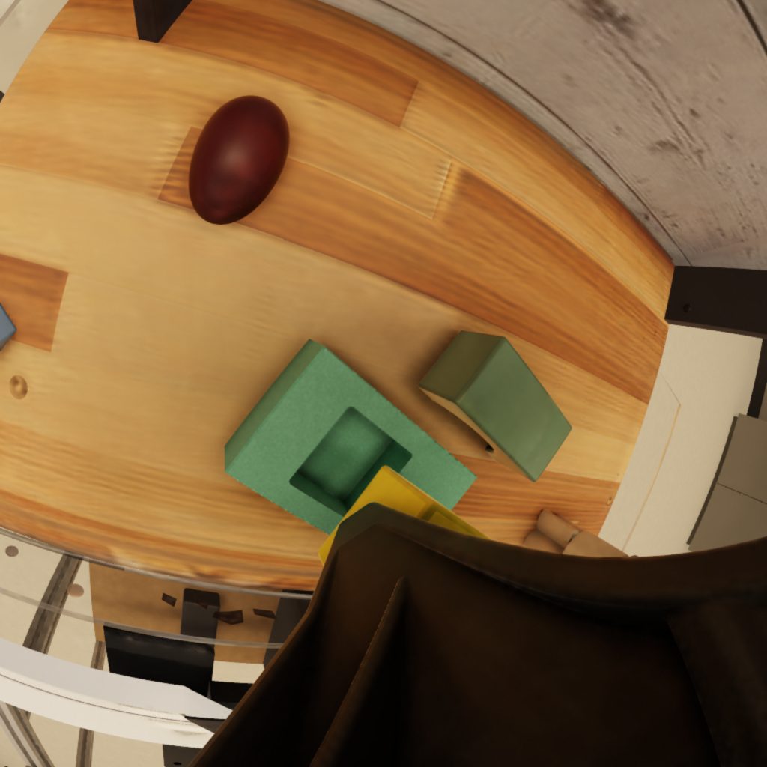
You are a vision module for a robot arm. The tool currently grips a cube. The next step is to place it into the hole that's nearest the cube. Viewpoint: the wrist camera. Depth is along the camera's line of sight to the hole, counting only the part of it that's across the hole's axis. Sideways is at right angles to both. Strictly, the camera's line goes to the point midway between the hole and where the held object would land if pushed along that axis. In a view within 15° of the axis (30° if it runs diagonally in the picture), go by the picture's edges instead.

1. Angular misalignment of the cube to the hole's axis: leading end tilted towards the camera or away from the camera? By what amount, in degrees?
away, 7.4°
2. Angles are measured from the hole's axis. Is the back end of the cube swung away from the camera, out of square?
No
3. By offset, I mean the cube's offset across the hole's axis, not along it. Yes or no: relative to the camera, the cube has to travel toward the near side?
Yes
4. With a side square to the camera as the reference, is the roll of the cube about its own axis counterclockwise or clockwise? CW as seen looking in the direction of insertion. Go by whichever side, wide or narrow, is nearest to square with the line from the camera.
counterclockwise
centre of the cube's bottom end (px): (388, 532)
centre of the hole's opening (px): (353, 468)
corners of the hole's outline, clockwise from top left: (350, 404), (413, 455), (356, 524), (287, 482)
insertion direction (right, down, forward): [-0.38, -0.20, 0.90]
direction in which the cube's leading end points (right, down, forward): [-0.34, -0.07, 0.94]
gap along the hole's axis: 2.93 cm
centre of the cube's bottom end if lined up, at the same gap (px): (387, 511)
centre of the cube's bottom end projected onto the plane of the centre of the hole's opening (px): (354, 486)
